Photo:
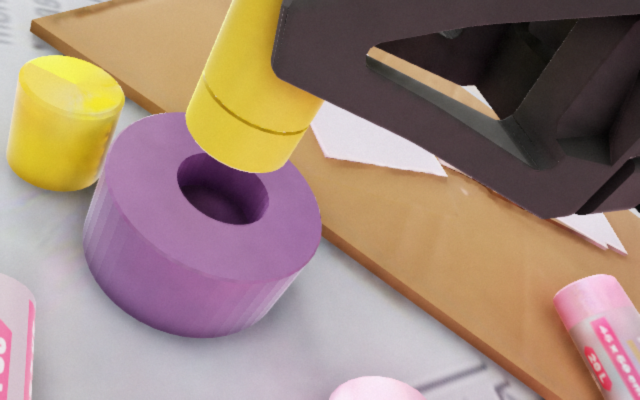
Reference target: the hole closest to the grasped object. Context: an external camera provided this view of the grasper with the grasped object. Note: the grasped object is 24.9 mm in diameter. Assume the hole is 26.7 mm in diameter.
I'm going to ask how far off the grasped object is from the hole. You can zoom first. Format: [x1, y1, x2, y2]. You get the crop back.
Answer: [30, 20, 370, 360]
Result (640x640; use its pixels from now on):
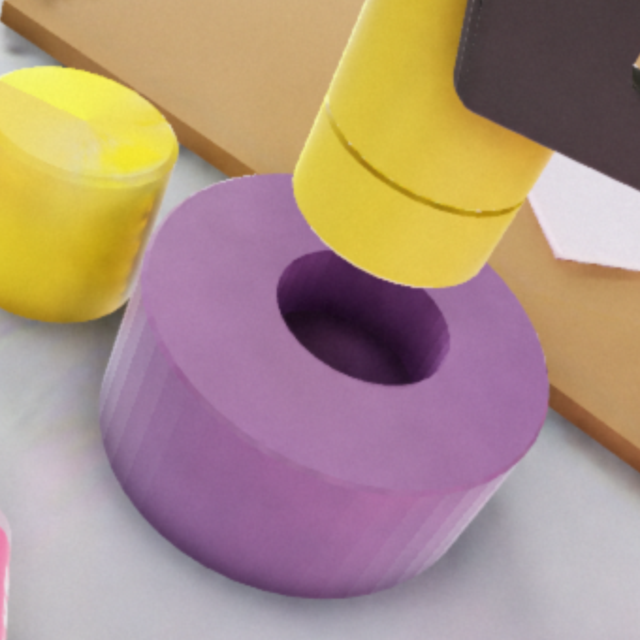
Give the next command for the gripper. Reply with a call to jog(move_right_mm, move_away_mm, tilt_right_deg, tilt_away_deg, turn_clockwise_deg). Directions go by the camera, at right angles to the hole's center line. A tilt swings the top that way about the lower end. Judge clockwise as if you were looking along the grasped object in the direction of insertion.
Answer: jog(3.3, 10.5, 0, 1, 0)
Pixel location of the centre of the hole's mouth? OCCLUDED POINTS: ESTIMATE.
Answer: (367, 314)
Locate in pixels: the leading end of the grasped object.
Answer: (392, 217)
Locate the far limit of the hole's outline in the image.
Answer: (393, 265)
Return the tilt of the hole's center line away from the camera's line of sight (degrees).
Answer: 49
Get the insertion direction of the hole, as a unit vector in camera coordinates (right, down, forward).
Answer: [-0.49, 0.65, 0.59]
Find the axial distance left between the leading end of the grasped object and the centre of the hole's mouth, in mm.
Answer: 24.7
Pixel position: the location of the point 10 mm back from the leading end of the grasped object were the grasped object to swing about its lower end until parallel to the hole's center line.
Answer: (425, 154)
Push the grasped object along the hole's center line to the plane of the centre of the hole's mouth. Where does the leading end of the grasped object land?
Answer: (322, 347)
